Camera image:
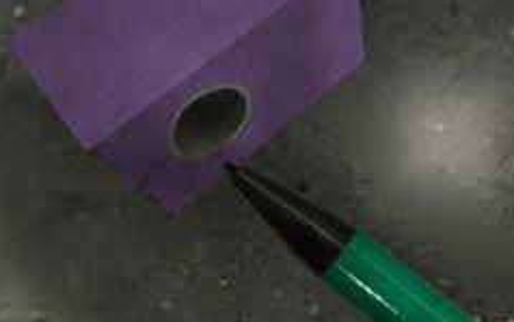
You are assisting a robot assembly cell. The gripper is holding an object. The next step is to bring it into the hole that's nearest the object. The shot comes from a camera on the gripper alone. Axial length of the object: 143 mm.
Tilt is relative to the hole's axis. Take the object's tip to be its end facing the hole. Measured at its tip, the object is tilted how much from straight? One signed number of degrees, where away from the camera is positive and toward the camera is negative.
-17°
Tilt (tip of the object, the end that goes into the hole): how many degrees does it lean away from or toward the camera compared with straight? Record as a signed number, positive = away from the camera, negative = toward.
-17°
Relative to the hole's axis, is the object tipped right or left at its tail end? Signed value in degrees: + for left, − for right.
-10
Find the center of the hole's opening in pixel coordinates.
[211, 122]
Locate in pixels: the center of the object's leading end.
[225, 164]
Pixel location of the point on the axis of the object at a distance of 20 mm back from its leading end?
[317, 237]
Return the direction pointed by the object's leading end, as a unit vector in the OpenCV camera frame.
[-0.79, -0.61, 0.04]
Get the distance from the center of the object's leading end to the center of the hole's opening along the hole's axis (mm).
8.0
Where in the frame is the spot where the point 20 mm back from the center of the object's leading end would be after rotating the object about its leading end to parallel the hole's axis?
[299, 249]
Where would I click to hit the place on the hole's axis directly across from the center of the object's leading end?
[237, 152]
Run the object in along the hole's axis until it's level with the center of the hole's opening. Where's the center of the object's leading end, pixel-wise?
[198, 134]
